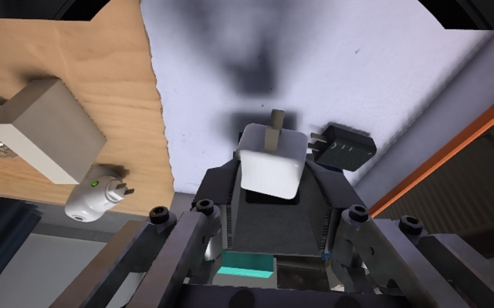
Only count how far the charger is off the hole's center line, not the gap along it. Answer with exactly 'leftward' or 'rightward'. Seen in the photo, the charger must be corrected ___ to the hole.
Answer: rightward
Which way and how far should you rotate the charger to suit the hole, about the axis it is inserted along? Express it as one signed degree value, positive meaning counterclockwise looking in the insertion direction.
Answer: +13°
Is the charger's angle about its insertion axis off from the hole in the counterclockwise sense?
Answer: No.
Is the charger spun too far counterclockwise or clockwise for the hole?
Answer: Clockwise
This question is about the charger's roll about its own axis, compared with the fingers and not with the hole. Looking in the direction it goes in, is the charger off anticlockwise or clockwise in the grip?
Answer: clockwise
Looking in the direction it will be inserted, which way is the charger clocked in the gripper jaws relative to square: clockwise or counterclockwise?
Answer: Clockwise
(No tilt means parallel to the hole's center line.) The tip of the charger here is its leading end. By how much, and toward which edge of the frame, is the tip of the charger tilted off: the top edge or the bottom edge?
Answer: 17° toward the bottom edge
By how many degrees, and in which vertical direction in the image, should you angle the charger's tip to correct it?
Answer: 17° up
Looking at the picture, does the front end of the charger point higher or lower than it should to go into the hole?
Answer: lower
